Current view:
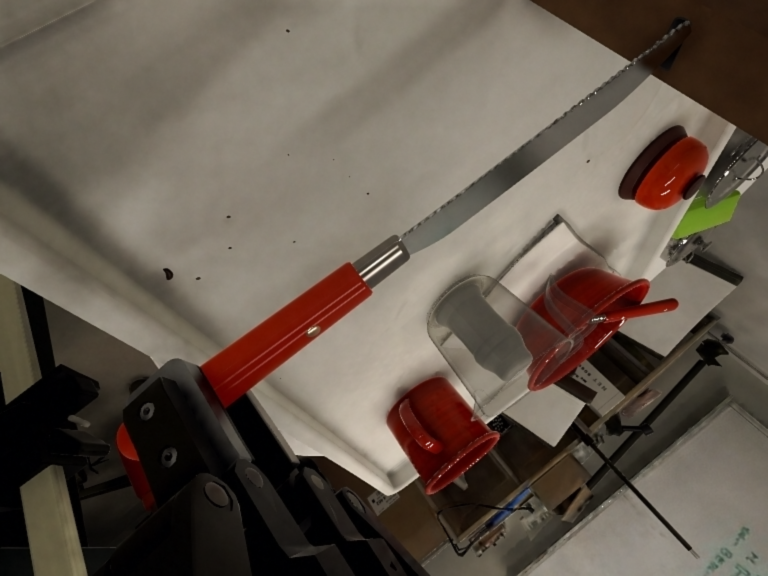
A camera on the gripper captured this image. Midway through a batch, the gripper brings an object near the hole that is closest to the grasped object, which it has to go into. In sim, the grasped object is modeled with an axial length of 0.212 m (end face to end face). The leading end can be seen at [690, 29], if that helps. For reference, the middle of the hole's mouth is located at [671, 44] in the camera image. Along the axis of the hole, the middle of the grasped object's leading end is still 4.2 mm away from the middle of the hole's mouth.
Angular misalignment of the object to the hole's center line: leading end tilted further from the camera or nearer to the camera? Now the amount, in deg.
4° nearer
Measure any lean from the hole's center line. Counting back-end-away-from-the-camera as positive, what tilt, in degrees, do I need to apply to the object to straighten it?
-4 degrees
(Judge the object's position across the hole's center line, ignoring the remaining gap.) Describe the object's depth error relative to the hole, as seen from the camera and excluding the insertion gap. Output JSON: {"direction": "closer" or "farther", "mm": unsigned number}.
{"direction": "closer", "mm": 11.9}
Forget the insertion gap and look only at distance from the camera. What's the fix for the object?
Move it away from the camera.
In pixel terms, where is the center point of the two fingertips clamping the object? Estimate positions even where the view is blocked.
[191, 389]
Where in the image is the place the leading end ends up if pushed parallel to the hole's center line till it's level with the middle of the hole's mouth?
[700, 22]
